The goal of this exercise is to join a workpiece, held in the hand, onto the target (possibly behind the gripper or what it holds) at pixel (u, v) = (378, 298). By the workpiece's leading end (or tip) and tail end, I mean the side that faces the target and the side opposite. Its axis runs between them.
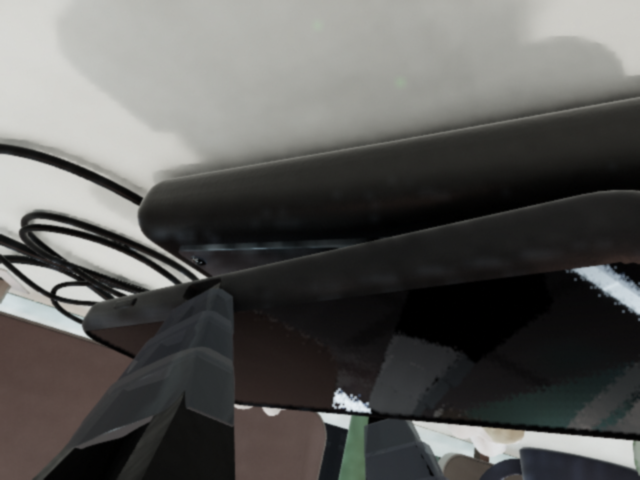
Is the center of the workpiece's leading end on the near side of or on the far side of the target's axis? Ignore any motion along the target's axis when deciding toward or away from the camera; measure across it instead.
far side

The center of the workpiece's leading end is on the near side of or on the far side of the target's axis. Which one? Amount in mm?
far side, 2.7 mm

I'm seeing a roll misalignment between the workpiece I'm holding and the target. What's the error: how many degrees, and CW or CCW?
10° CCW

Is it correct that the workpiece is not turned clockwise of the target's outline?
Yes

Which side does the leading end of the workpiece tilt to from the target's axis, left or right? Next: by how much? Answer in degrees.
left, 1°

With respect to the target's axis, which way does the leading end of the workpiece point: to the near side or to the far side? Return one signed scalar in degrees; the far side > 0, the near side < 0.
8

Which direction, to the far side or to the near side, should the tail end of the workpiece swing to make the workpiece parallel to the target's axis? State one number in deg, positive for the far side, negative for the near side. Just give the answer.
8
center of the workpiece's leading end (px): (326,338)
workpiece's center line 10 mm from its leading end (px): (318,370)
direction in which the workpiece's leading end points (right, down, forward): [0.23, -0.79, 0.57]
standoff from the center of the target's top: 15.0 mm
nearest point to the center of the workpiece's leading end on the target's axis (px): (369,346)
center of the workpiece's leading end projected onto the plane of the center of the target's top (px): (337,292)
